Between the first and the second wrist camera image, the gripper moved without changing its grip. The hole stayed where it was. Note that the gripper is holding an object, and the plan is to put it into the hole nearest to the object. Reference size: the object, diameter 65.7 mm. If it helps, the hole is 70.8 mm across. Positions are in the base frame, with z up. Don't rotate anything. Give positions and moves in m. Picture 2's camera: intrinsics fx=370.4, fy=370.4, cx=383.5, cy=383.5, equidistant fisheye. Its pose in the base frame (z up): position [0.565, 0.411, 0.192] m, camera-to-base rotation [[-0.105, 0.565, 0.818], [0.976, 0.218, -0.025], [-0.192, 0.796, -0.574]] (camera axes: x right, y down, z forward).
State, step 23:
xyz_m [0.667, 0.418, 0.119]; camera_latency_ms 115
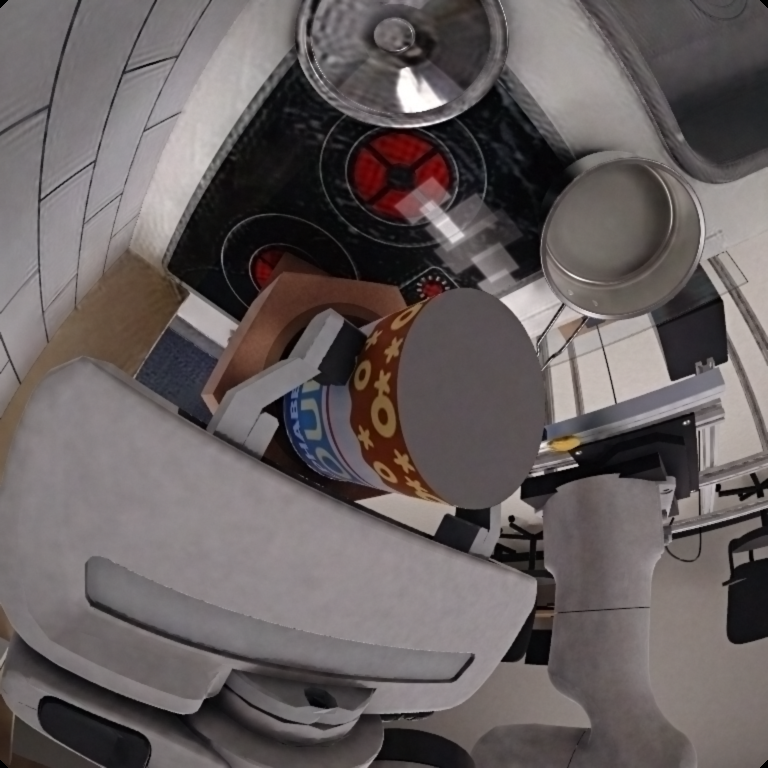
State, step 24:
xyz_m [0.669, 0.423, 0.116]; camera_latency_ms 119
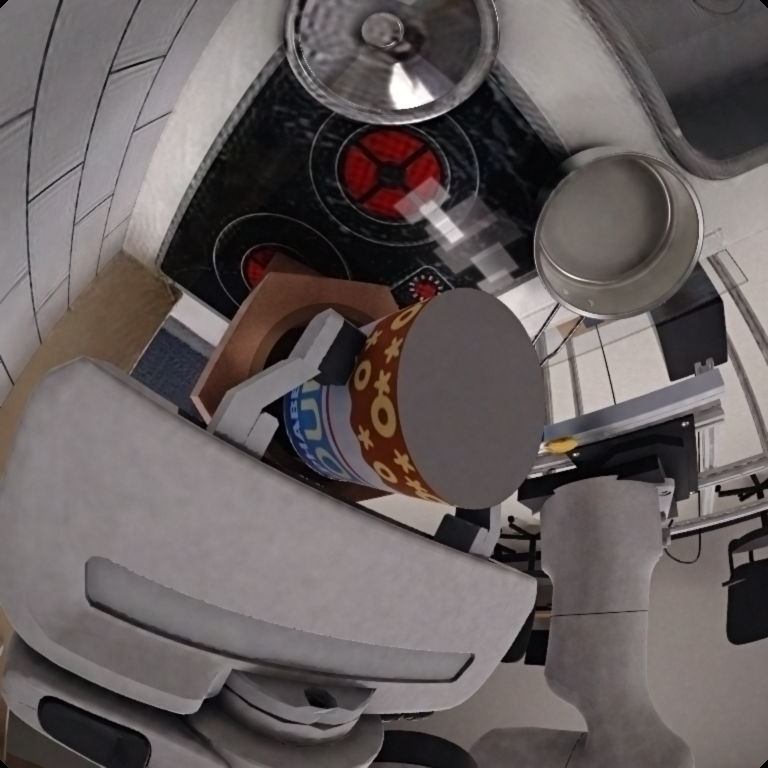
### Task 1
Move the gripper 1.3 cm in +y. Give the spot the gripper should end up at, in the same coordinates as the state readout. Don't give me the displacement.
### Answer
[0.669, 0.436, 0.116]

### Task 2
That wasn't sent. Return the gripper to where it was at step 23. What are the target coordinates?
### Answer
[0.667, 0.418, 0.119]
